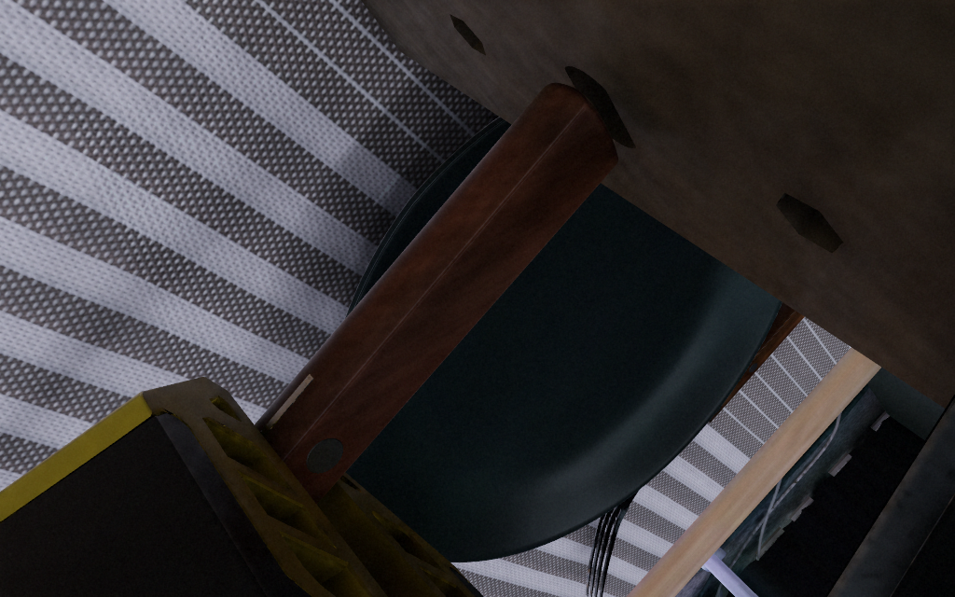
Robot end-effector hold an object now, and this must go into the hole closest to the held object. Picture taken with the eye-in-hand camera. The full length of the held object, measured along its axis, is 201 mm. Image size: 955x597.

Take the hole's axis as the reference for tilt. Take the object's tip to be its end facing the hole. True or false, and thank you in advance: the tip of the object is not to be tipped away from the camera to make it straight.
True
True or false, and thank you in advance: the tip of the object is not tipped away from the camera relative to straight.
False
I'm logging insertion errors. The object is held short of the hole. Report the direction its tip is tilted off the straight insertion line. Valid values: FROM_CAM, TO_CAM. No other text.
FROM_CAM
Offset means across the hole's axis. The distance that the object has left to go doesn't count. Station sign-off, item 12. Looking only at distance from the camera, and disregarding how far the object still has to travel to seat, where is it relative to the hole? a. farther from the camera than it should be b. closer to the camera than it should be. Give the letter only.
b
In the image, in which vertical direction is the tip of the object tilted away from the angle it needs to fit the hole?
Up
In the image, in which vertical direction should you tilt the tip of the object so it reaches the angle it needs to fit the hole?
Down
